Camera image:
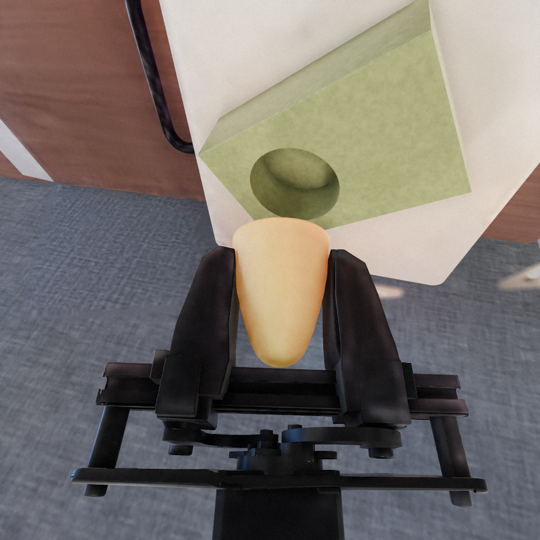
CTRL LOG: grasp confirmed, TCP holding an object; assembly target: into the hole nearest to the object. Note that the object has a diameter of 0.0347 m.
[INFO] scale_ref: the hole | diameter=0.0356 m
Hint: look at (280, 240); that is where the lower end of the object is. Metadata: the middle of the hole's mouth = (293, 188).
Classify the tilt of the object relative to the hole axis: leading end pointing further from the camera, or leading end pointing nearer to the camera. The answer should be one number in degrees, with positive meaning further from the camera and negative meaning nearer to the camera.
-12
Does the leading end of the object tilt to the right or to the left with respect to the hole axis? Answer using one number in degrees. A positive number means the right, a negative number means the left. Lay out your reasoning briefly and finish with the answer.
Leading end at (280, 240)
30 mm back along its center line: (279, 322)
If it were straight, that would be at (260, 312)
The difference has a component of 22.1 px to the right
At about 3.12 px/mm, that's 22.1 / 3.12 = 7.1 mm
Its back end leans asin(7.1 / 30) = 14° that way, so its leading end points to the left
Final answer: -14
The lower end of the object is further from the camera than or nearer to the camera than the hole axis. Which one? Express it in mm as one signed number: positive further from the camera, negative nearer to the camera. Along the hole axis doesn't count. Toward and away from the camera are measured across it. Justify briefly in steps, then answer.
Leading end at (280, 240), hole at (293, 188)
Gap along the axis ≈ 23.5 mm
Pushed straight in, it lands at (293, 196)
Its miss has a component of 7.8 px further from the camera
Scale that way ≈ 1.91 px/mm
Offset = 7.8 / 1.91 = 4.1 mm
Final answer: 4.1
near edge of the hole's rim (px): (304, 150)
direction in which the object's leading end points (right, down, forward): [0.02, -0.93, 0.36]
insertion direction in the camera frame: [0.23, -0.80, 0.55]
